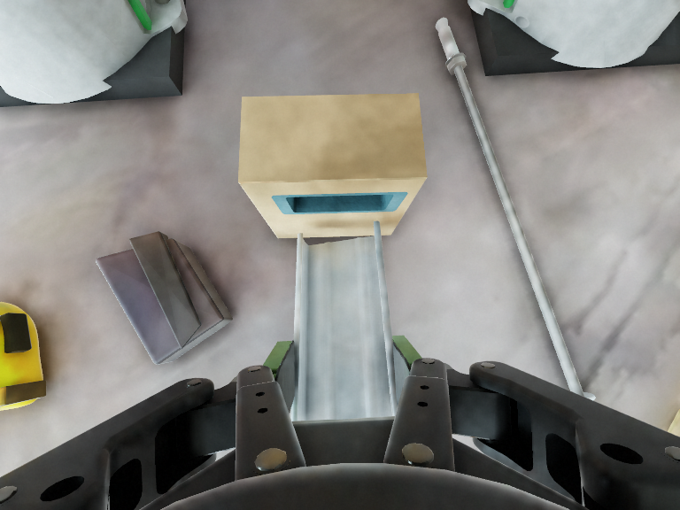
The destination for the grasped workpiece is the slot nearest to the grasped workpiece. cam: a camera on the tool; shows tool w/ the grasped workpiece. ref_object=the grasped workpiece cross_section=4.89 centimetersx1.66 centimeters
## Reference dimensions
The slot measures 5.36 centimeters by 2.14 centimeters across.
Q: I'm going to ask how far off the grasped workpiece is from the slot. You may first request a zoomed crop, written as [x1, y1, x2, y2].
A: [150, 140, 490, 480]
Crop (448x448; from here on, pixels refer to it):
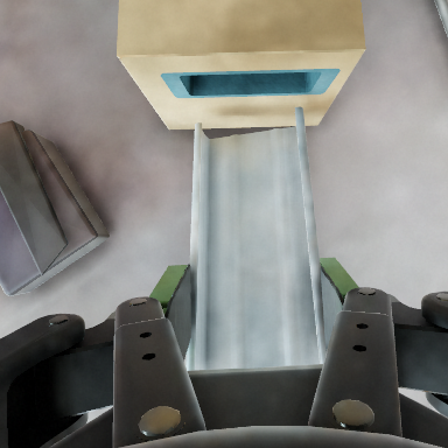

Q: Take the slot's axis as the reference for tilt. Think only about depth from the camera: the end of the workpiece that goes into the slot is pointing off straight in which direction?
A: Away from the camera

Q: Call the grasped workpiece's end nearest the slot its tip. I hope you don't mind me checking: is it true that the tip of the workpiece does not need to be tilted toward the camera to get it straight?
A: No

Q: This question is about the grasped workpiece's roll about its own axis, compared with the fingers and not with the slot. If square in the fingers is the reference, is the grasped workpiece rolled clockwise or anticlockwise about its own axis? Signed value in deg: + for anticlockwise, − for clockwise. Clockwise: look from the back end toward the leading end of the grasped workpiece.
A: 12.9

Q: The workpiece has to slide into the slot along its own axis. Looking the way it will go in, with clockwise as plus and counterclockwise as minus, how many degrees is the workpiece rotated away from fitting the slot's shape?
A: -13.8°

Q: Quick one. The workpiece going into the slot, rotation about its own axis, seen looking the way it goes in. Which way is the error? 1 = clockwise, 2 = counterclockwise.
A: 2

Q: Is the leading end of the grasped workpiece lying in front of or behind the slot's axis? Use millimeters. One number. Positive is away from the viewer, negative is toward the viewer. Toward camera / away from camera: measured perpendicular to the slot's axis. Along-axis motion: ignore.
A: 24
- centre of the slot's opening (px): (250, 84)
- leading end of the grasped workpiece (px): (251, 124)
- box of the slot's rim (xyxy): [179, 71, 321, 96]
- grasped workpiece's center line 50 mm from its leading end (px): (255, 232)
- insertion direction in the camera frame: [-0.03, -0.98, 0.22]
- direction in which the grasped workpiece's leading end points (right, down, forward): [-0.03, -0.89, 0.45]
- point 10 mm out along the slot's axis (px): (251, 108)
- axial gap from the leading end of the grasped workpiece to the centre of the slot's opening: 9 mm
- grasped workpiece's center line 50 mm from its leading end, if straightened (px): (255, 237)
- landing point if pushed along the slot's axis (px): (250, 104)
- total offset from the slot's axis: 24 mm
